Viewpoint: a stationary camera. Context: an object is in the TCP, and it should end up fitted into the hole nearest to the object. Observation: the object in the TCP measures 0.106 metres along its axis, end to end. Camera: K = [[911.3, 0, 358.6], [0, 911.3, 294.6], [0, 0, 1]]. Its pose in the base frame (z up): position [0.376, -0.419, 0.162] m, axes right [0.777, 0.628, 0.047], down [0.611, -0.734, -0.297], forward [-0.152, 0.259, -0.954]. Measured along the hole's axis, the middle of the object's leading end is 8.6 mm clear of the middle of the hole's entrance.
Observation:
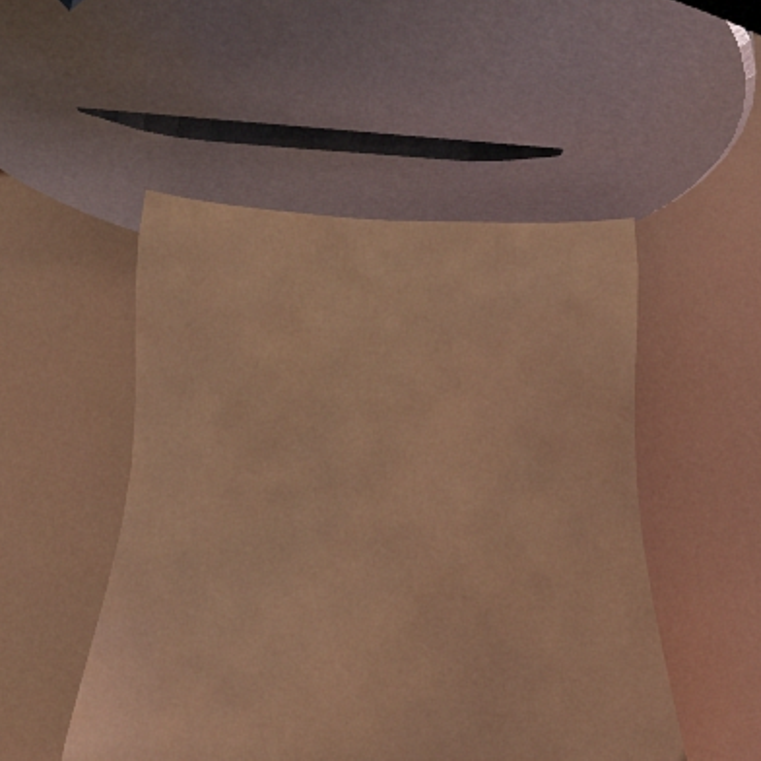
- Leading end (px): [390, 210]
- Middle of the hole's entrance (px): [321, 139]
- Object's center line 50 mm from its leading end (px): [369, 664]
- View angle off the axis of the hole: 63°
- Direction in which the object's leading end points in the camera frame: [0.05, -0.90, 0.44]
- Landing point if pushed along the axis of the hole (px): [394, 144]
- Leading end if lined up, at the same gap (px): [316, 205]
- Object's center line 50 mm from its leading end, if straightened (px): [362, 663]
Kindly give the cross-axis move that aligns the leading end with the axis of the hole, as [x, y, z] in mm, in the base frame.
[-7.2, -5.1, -0.4]
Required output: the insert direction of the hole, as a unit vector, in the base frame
[-0.57, 0.82, 0.00]
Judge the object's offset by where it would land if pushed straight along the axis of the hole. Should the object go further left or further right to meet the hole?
left
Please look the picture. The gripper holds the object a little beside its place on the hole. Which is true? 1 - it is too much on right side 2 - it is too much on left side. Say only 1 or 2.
1
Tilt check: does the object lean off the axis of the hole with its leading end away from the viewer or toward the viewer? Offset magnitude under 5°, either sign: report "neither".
Away
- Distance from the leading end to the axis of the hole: 9 mm
